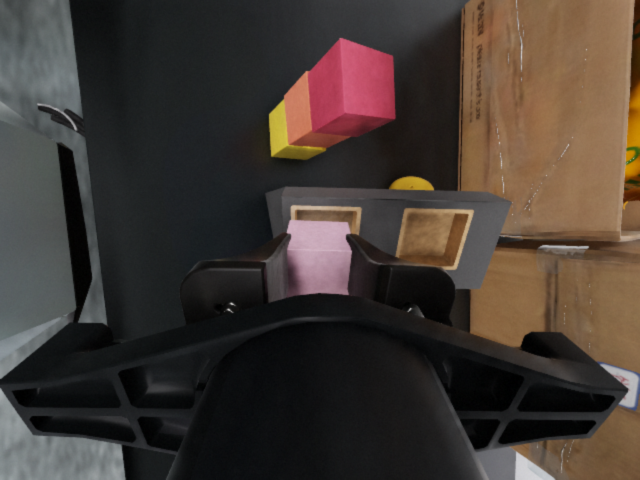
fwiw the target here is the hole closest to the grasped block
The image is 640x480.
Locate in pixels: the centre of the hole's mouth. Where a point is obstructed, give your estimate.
(324, 238)
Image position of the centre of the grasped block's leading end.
(317, 245)
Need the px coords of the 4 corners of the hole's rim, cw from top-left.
(294, 209), (357, 210), (352, 264), (295, 263)
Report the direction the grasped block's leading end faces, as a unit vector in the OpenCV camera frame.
[-0.01, -0.50, 0.87]
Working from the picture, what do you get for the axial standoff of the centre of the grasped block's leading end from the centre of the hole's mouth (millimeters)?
7.3 mm
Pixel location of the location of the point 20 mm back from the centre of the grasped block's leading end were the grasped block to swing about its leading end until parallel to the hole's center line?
(317, 262)
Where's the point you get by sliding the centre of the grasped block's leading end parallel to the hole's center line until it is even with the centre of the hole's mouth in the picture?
(317, 240)
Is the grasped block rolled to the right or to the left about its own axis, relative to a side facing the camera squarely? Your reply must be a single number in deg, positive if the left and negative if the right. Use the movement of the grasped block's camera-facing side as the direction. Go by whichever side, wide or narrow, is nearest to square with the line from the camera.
-3
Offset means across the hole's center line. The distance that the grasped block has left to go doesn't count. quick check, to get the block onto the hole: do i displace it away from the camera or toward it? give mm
toward the camera, 1.4 mm
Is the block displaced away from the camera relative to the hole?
Yes
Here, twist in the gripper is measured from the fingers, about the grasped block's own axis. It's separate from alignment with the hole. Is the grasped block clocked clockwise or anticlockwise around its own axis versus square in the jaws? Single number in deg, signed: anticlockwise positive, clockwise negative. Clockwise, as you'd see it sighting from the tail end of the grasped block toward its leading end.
0
